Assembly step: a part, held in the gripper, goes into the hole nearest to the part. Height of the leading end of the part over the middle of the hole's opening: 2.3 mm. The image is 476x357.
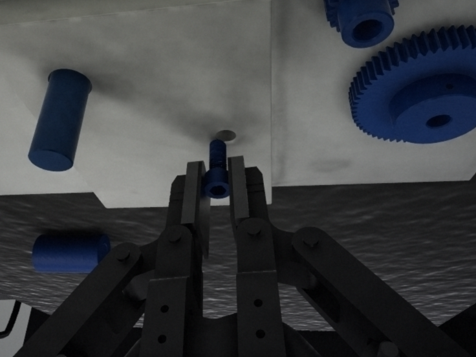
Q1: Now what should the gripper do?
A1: Swing the part's back end 10.7° farther from the camera, pivoting on its leading end. Move the part 3.7 mm right and 3.9 mm closer to the camera. Then push it straight in.
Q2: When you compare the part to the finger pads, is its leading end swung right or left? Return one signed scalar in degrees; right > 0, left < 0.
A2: 1.2
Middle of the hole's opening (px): [225, 136]
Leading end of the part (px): [217, 144]
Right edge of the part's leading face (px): [226, 144]
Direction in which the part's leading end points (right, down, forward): [0.04, -0.74, 0.67]
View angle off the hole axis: 56.1°
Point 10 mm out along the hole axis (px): [225, 154]
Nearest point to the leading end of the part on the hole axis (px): [225, 140]
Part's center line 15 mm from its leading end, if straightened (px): [217, 173]
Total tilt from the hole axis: 10.7°
